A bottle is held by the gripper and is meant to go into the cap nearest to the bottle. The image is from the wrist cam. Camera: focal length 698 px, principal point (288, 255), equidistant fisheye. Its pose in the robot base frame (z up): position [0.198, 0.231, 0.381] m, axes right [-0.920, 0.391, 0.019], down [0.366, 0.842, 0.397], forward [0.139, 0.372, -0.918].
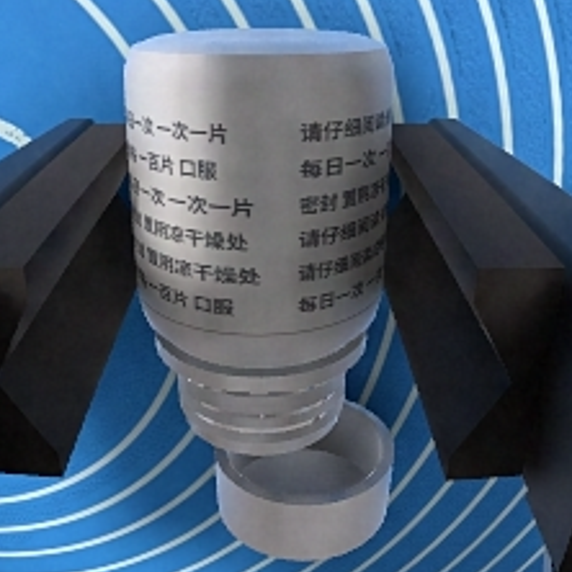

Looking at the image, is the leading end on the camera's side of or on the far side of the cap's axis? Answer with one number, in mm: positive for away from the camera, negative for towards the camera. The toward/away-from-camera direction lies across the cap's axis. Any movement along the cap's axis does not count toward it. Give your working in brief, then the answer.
Leading end at (262, 408), cap at (304, 441)
Gap along the axis ≈ 10.1 mm
Pushed straight in, it lands at (262, 456)
Its miss has a component of 14.6 px towards the camera
Scale that way ≈ 3.6 px/mm
Offset = 14.6 / 3.6 = 4.1 mm
Final answer: -4.1
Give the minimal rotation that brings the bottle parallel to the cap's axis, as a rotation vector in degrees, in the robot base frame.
[-1, 0, 0]
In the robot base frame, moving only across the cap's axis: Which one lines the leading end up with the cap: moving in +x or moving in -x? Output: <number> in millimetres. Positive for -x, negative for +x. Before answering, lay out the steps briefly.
Move right ≈ 7.2 mm, along [-0.92, 0.40, 0.02]
Move away from the camera ≈ 4.0 mm, along [-0.02, 0.01, -1.00]
x: 7.2 × -0.92 + 4.0 × -0.02 = -6.7 mm
Final answer: 6.7
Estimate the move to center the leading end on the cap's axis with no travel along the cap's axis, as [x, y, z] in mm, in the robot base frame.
[-6.6, 2.9, -3.9]
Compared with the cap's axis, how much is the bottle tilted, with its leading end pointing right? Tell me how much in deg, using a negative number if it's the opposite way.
0
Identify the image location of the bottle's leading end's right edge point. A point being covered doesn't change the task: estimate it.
(338, 409)
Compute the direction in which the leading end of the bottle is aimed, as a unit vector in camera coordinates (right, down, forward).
[-0.01, 0.93, 0.38]
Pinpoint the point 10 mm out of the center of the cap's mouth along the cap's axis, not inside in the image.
(305, 395)
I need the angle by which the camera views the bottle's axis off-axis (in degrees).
55°
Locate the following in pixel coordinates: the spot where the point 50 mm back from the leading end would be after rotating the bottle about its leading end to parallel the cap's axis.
(259, 100)
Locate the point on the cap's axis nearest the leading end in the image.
(305, 395)
